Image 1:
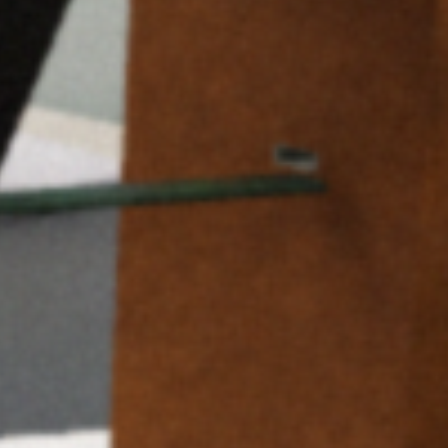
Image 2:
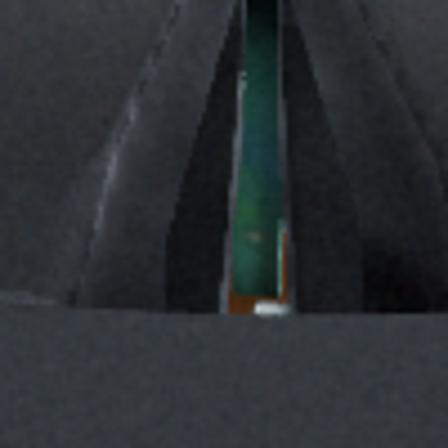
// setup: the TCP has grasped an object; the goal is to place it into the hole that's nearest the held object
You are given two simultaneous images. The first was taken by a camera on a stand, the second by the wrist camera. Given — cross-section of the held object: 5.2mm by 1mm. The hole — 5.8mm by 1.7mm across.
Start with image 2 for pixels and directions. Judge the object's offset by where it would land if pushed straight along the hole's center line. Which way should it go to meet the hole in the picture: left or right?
Right
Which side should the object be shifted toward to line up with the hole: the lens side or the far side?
the lens side
